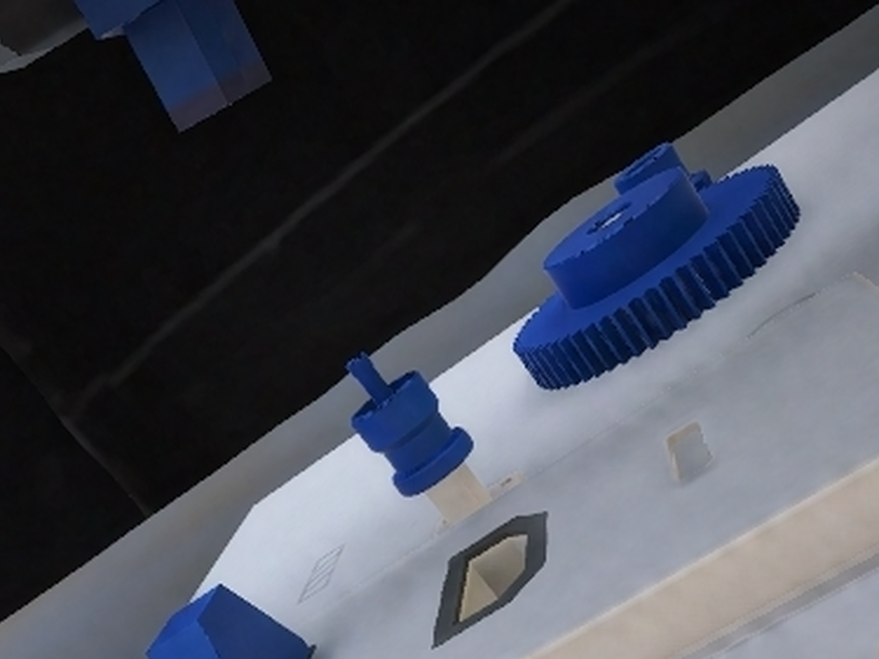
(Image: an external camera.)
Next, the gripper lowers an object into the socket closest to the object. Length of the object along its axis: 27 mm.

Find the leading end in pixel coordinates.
x=230, y=104
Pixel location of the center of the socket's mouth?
x=492, y=568
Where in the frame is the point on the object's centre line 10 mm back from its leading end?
x=178, y=7
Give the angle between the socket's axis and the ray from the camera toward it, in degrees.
70.3°
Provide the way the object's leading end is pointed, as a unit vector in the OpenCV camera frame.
[0.43, 0.78, 0.46]
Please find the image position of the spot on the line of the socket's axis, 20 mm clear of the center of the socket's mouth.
x=391, y=439
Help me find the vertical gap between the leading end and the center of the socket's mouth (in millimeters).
58.4 mm
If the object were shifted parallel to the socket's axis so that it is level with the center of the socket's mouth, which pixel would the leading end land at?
x=539, y=520
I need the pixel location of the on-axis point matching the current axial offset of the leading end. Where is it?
x=166, y=149
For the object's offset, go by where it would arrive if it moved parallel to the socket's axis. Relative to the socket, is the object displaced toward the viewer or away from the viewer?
Away from the viewer
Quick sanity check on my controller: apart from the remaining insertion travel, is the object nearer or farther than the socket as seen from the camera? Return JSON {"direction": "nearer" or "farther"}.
{"direction": "farther"}
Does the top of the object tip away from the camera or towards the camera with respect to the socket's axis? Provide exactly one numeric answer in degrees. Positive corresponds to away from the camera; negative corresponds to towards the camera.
-8.7
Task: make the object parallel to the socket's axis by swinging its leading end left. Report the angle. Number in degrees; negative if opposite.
-9.2
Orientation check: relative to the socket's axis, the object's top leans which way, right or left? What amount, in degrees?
Right, 9.2°
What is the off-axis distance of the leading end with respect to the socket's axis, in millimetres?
9.0 mm
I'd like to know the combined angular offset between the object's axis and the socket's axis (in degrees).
12.6°
